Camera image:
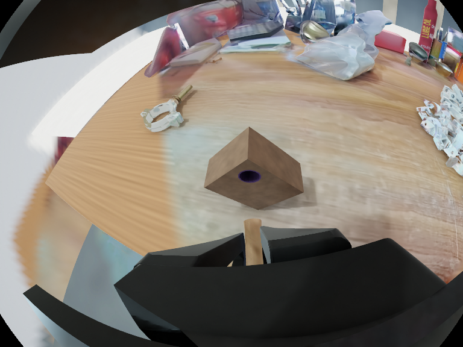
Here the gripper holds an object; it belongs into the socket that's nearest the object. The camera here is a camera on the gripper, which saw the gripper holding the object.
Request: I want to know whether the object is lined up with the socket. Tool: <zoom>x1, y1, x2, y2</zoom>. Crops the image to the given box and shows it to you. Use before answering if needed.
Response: <zoom>190, 140, 330, 280</zoom>
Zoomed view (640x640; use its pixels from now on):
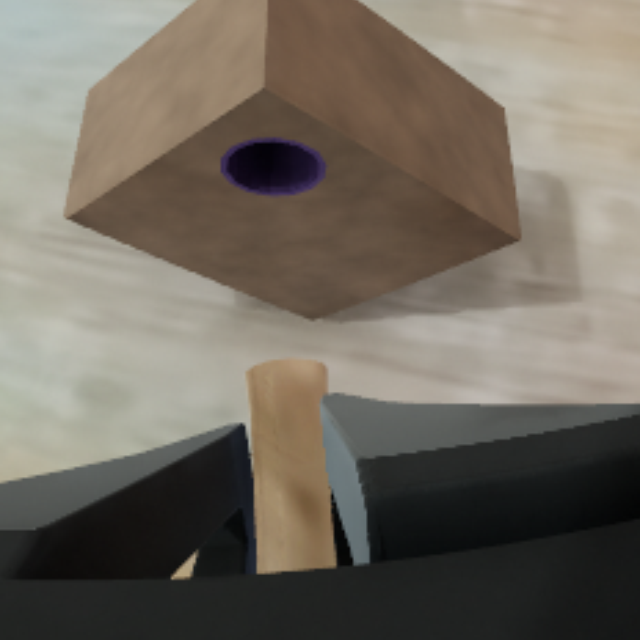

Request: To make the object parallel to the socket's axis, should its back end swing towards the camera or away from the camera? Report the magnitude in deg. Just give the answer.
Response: away, 1°

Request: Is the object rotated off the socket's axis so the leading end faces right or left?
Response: left

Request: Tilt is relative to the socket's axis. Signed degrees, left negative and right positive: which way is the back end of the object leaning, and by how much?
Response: +7°

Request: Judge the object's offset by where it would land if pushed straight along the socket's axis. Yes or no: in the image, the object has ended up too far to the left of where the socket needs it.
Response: No

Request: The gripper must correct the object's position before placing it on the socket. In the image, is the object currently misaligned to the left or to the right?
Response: To the right

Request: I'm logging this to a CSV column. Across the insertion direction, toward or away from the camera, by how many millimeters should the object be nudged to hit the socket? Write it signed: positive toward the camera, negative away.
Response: 4.2

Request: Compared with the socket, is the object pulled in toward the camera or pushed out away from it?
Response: Pushed out

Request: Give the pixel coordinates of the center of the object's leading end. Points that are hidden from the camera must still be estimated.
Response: [286, 373]

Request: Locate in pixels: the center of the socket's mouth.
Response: [273, 168]

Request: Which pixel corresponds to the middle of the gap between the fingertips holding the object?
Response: [289, 451]

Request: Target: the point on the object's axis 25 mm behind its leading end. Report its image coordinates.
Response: [297, 545]

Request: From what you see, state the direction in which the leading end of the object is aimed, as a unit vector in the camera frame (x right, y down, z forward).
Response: [-0.02, -0.82, 0.56]

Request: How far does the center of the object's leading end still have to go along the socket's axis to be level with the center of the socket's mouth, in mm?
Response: 31.8 mm

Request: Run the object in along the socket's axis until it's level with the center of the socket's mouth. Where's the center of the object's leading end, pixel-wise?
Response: [294, 183]

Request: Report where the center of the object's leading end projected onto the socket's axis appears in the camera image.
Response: [262, 362]
